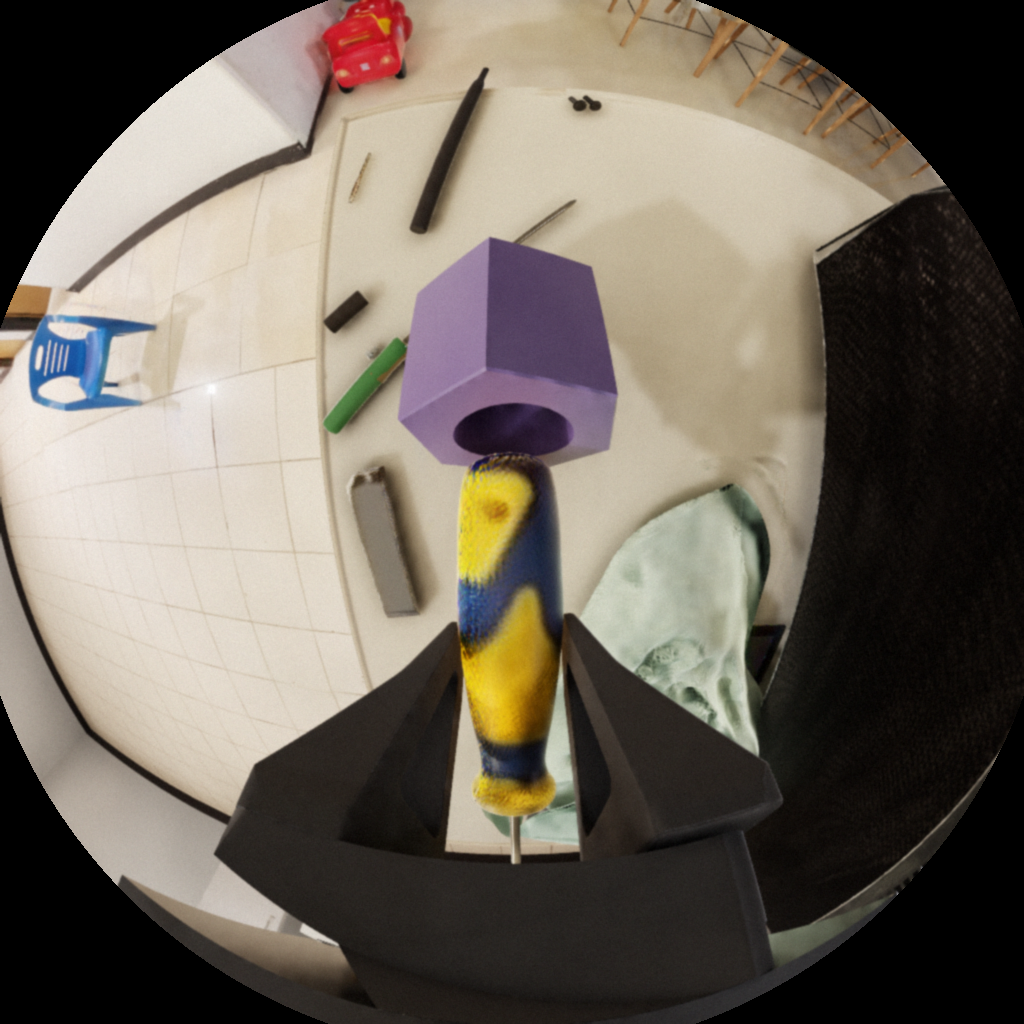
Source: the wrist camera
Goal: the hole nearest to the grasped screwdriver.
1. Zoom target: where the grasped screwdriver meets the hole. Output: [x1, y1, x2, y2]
[280, 240, 900, 860]
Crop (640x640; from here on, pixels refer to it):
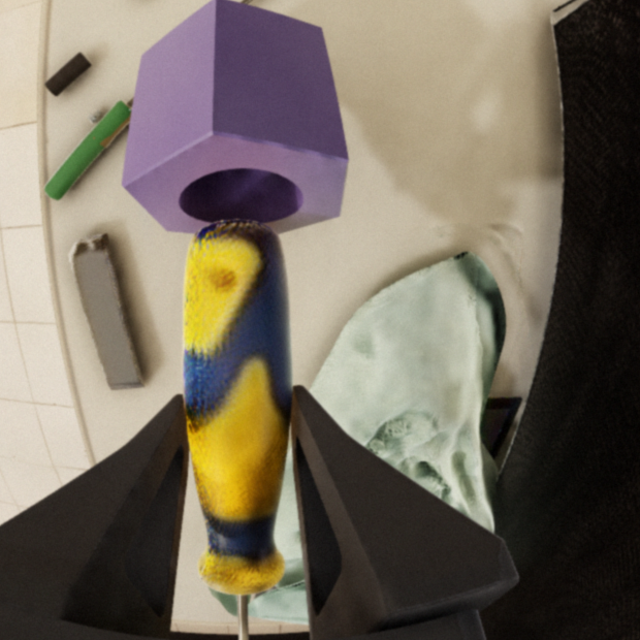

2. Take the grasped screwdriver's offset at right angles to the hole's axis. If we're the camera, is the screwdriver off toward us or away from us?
away from us

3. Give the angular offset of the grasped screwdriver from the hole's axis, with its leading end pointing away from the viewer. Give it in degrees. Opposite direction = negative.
-4.2

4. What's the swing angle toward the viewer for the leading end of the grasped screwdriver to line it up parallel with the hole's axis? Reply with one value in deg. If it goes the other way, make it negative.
-4.2

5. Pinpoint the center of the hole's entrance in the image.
(241,201)

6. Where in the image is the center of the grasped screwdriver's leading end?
(235,227)

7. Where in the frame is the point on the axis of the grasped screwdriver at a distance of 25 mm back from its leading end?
(236,312)

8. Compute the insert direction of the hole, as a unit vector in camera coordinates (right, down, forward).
[-0.02, -0.97, 0.25]

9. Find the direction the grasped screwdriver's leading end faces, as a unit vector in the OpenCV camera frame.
[-0.02, -0.98, 0.17]

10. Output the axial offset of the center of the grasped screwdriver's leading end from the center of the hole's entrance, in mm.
1.3 mm

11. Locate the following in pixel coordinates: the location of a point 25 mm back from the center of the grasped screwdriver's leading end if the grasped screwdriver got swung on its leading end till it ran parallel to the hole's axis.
(236,311)

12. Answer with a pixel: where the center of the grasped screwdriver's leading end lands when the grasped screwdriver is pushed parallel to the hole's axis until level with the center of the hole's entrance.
(235,223)
